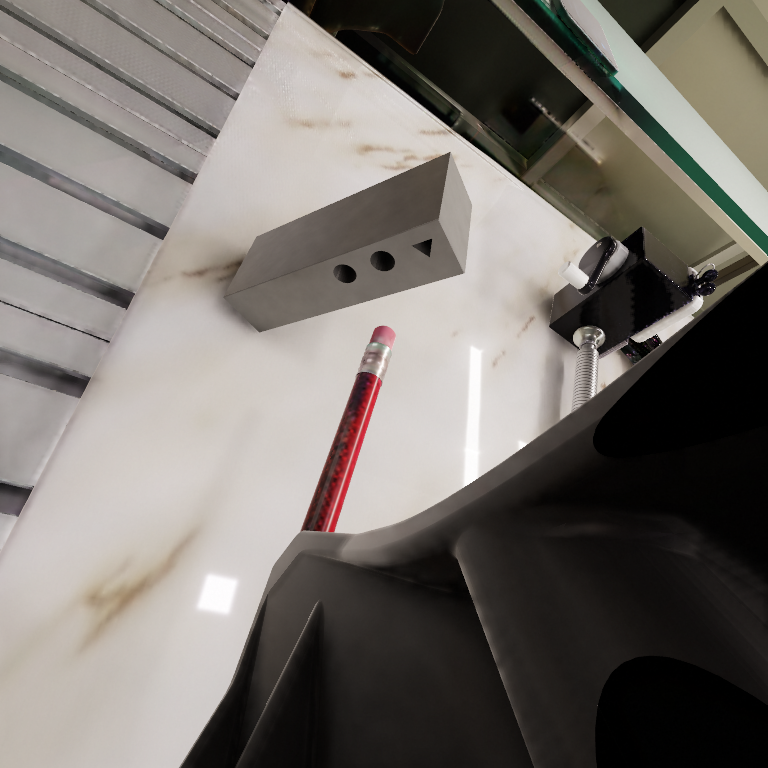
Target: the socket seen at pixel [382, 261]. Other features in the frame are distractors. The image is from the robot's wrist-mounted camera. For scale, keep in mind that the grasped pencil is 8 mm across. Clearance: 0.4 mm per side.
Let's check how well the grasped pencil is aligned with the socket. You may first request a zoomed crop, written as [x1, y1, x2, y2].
[270, 180, 520, 430]
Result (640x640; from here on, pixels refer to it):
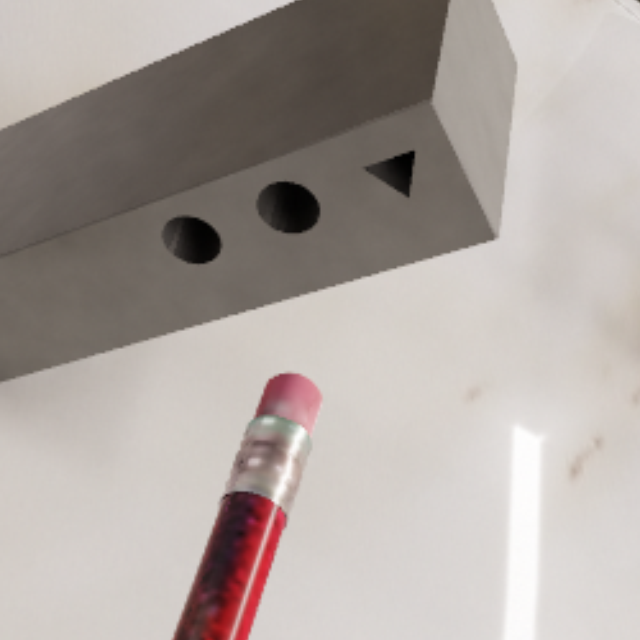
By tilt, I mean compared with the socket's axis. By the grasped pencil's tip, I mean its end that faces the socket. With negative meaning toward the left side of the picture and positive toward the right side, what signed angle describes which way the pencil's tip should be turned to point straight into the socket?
-4°
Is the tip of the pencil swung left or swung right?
It's swung right.
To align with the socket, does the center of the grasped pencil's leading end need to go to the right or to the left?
Left
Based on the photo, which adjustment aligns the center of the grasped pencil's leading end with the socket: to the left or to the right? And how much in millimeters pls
7 mm left
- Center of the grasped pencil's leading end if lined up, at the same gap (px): x=243, y=373
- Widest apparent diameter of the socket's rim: 65 px
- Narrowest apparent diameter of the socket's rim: 51 px
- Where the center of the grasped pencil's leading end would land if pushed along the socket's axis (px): x=334, y=222
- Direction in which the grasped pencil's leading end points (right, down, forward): [0.25, -0.79, 0.57]
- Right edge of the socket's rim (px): x=319, y=216
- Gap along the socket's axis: 31 mm
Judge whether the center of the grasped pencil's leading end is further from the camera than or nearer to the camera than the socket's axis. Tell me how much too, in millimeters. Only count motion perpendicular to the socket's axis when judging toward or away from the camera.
0 mm
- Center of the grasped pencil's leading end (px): x=295, y=388
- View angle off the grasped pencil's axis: 49 degrees
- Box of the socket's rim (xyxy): [256, 181, 320, 233]
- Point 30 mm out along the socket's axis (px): x=244, y=369
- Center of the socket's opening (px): x=288, y=208
